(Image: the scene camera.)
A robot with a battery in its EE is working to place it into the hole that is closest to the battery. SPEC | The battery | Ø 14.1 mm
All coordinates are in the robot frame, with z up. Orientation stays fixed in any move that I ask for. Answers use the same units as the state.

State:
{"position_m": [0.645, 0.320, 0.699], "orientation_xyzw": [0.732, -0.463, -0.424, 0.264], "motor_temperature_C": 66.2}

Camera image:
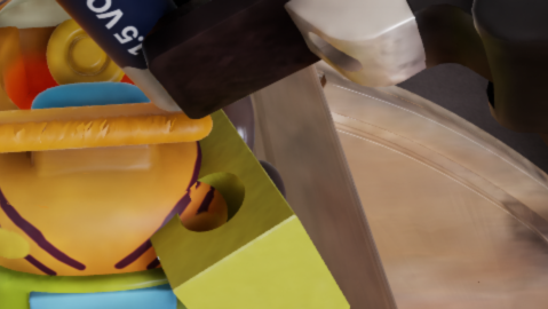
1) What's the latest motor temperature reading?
66.2 C
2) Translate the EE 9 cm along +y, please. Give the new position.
[0.645, 0.410, 0.699]
